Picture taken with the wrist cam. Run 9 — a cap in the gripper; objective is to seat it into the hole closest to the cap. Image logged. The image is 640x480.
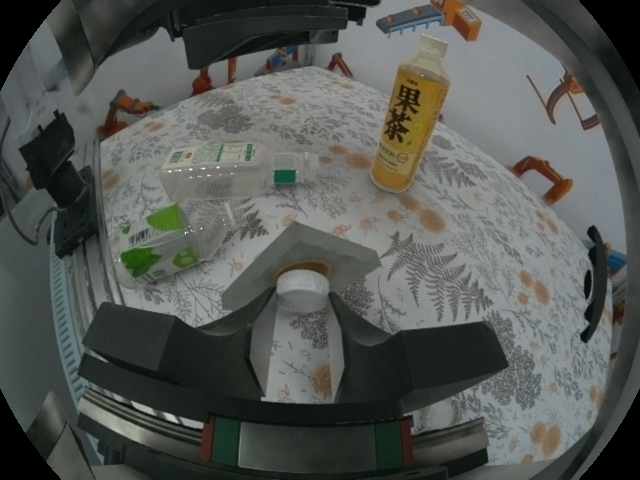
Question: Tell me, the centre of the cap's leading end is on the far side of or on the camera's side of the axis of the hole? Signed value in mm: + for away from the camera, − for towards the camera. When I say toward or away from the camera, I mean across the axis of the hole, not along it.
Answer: +3.0
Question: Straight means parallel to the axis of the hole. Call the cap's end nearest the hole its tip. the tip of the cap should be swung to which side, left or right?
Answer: left
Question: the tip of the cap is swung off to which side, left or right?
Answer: right
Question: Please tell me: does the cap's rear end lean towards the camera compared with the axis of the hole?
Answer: yes
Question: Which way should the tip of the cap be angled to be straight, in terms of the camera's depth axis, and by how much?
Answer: Toward the camera, 8°
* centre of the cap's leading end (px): (303, 284)
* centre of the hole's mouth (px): (302, 275)
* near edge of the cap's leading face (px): (300, 269)
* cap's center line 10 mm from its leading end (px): (302, 297)
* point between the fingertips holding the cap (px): (302, 287)
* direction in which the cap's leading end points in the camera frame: [0.01, -0.75, 0.67]
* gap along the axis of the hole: 4.5 mm
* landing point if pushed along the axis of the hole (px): (301, 277)
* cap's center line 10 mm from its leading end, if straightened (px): (306, 298)
